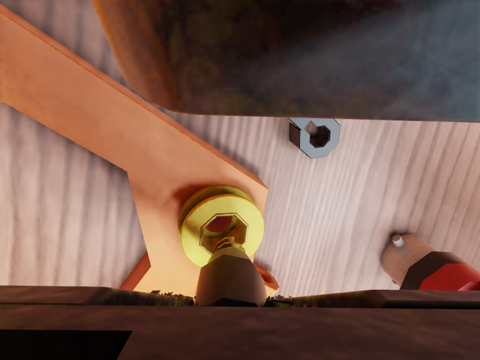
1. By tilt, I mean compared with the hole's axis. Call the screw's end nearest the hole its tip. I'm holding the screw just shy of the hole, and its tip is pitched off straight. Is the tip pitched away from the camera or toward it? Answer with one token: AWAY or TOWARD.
AWAY
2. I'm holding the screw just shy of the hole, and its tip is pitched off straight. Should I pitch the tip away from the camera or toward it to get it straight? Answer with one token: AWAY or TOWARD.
TOWARD
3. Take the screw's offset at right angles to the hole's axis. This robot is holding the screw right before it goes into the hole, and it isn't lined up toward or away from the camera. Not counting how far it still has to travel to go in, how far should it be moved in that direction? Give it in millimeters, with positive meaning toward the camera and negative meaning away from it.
+4.4 mm
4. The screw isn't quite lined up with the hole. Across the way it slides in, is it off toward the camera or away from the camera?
away
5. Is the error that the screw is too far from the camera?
Yes
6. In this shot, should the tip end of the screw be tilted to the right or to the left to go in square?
It should be tilted to the left.
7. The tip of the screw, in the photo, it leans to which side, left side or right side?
right
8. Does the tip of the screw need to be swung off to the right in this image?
No.
